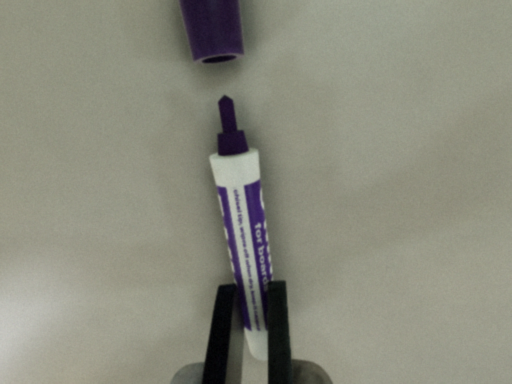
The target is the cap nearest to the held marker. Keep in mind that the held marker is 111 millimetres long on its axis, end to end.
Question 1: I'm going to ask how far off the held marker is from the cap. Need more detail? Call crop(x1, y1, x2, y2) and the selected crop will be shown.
crop(140, 10, 320, 190)
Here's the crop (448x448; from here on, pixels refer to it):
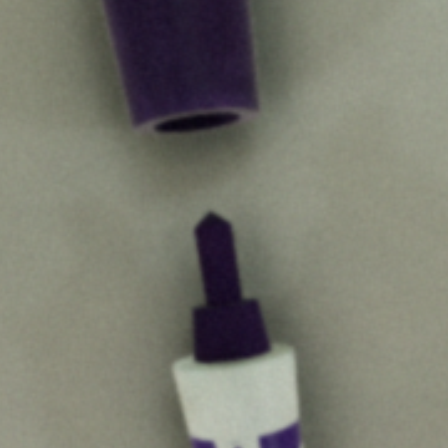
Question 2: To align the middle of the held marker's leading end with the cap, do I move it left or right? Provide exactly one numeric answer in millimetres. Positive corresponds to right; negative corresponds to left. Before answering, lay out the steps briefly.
Leading end at [209, 209], cap at [197, 122]
Gap along the axis ≈ 10.5 mm
Pushed straight in, it lands at [194, 119]
Its miss has a component of 2.4 px left
Scale that way ≈ 7.95 px/mm
Offset = 2.4 / 7.95 = 0.3 mm
So: 0.3
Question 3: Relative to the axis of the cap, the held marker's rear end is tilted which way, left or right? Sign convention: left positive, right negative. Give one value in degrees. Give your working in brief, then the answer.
Leading end at [209, 209]
30 mm back along its center line: [245, 429]
If it were straight, that would be at [247, 427]
The difference has a component of 2.5 px left
At about 6.84 px/mm, that's 2.5 / 6.84 = 0.4 mm
Its rear end leans asin(0.4 / 30) = 1° that way, so its leading end points right
So: 1
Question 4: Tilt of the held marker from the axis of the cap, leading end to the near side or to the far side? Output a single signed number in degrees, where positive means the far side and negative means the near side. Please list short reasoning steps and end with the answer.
If it were straight, the held marker would be seen about 88° from end-on
It's seen about 86° from end-on
Its rear end leans 88 - 86 = 2° to the near side, so its leading end points to the far side
So: 2
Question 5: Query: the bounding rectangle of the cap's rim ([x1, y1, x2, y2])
[153, 112, 240, 132]
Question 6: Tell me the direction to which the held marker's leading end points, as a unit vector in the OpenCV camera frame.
[-0.13, -0.94, -0.32]
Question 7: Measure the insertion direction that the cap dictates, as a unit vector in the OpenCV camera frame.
[-0.14, -0.93, -0.34]
